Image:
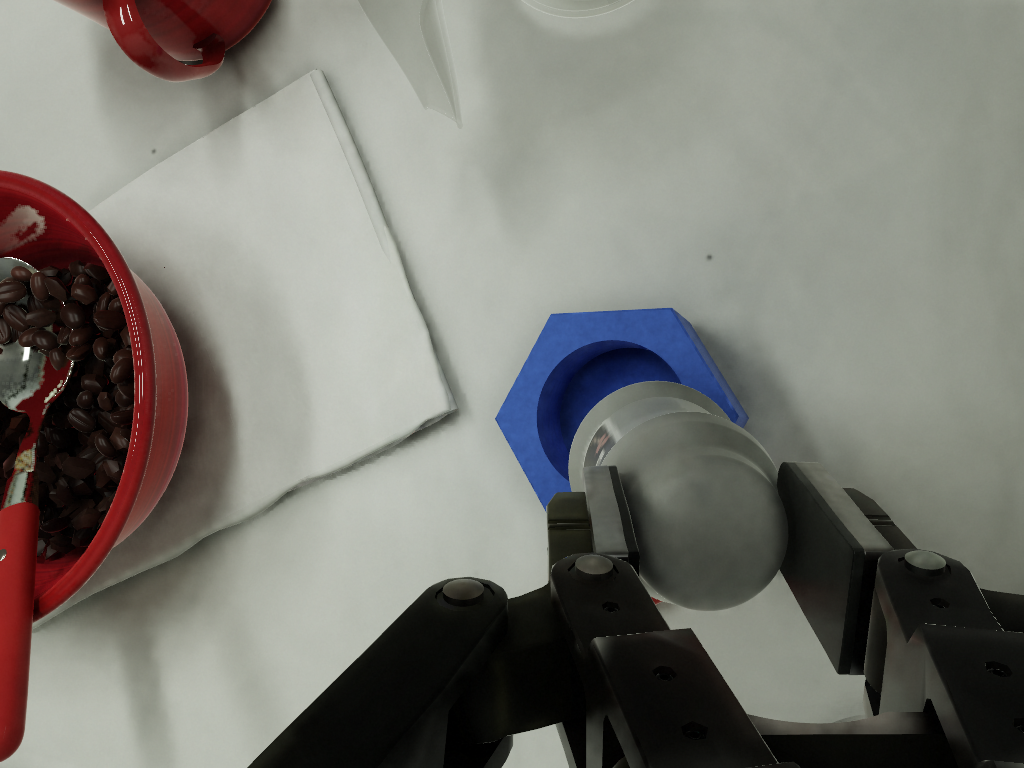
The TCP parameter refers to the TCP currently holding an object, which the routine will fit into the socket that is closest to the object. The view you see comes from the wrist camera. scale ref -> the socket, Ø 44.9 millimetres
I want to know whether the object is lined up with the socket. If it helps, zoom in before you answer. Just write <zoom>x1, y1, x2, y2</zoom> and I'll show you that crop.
<zoom>290, 80, 920, 710</zoom>
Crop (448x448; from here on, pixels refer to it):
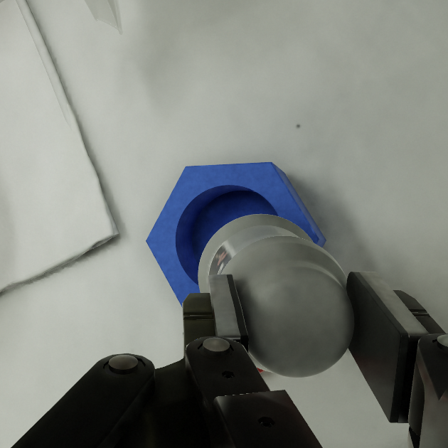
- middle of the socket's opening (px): x=228, y=240
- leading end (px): x=259, y=275
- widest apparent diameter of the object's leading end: 124 px
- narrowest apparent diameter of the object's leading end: 121 px
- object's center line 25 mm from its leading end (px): x=270, y=289
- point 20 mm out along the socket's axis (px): x=216, y=239
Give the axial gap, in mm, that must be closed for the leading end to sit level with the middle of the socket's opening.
Unclear when looking along the axis: roughly 2 to 29 mm. A look from the side would settle it.
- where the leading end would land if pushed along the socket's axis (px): x=270, y=272
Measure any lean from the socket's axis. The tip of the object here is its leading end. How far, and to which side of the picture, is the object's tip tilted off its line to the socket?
17.9° to the left
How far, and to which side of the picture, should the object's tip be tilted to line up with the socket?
17.9° to the right
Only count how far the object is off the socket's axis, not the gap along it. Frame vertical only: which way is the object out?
Toward the bottom
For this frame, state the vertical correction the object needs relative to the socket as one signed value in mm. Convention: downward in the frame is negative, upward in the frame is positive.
+13.0 mm
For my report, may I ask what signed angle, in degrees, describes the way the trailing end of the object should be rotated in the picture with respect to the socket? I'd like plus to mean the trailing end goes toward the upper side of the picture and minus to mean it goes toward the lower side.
+7.9°
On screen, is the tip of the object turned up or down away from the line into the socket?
up
